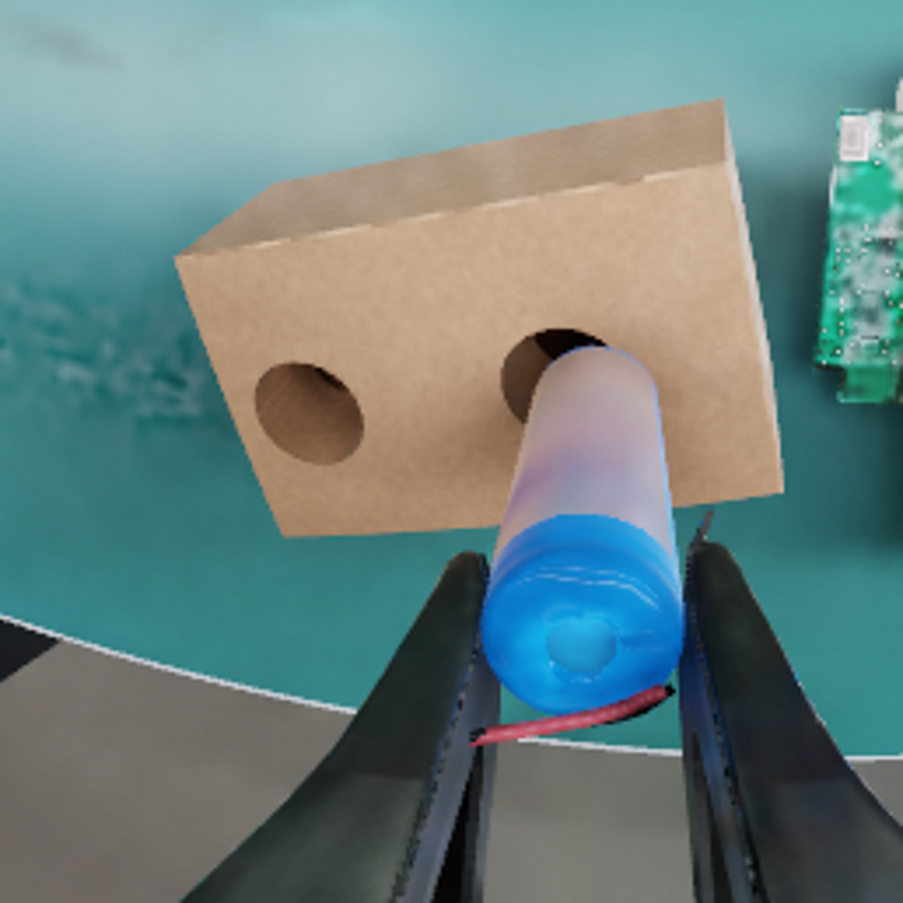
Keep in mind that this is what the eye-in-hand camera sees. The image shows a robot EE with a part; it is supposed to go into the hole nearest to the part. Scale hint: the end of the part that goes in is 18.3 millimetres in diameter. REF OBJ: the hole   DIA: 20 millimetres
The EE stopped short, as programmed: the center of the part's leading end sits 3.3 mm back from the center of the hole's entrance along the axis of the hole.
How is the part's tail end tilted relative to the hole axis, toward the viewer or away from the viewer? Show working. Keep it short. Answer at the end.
If it were straight, the part would be seen about 31° from end-on
It's seen about 20° from end-on
Its tail end leans 31 - 20 = 11° toward the viewer, so its leading end points away from the viewer
So: toward

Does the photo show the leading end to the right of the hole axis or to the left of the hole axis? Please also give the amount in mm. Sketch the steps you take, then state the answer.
Leading end at (596, 401), hole at (564, 386)
Gap along the axis ≈ 3.3 mm
Pushed straight in, it lands at (598, 390)
Its miss has a component of 33.9 px to the right
Scale that way ≈ 6.57 px/mm
Offset = 33.9 / 6.57 = 5.2 mm
So: right, 5.2 mm

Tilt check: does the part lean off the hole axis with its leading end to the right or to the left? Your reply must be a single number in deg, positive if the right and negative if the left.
-3

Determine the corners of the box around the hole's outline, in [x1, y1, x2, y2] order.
[501, 328, 629, 441]

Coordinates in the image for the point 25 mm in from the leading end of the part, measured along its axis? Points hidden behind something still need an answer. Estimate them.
(592, 467)

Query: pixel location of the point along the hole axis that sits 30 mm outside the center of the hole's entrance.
(530, 501)

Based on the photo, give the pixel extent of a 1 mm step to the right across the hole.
6.6

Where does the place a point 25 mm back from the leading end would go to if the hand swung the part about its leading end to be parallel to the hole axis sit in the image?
(573, 499)
